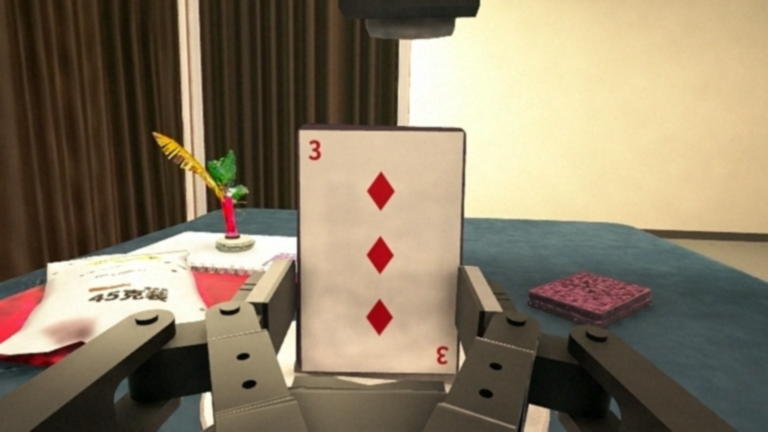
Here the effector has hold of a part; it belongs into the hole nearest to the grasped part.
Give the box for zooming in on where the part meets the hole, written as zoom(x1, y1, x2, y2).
zoom(150, 32, 550, 432)
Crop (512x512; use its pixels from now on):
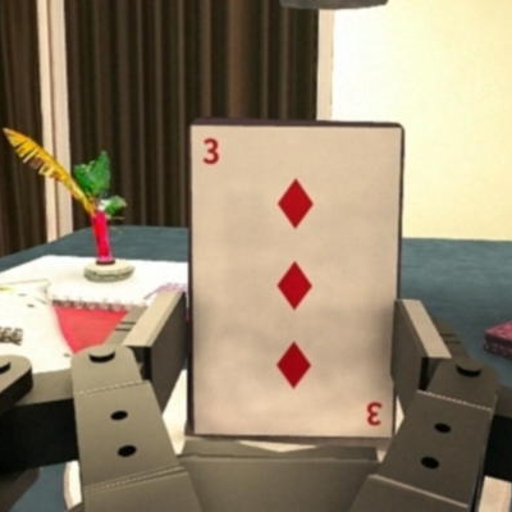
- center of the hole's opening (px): x=289, y=434
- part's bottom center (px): x=290, y=433
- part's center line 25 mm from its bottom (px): x=292, y=351
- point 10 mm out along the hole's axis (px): x=290, y=403
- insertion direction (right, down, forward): [-0.02, 0.99, 0.17]
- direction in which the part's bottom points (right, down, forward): [-0.02, 0.99, 0.11]
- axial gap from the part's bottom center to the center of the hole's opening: 1 mm
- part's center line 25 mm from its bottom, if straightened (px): x=291, y=353
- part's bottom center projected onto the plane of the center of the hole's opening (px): x=290, y=435
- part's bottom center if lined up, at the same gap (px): x=289, y=433
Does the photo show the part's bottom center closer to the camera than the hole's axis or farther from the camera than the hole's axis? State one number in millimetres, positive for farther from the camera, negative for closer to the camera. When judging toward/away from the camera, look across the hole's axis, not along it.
0
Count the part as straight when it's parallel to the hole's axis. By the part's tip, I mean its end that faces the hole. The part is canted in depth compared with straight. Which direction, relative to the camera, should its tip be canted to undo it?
Away from the camera
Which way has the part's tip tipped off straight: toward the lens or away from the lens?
Toward the lens, by 4°.
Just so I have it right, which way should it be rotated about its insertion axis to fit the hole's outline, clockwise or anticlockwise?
Clockwise
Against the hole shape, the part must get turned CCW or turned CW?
CW
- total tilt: 4 degrees
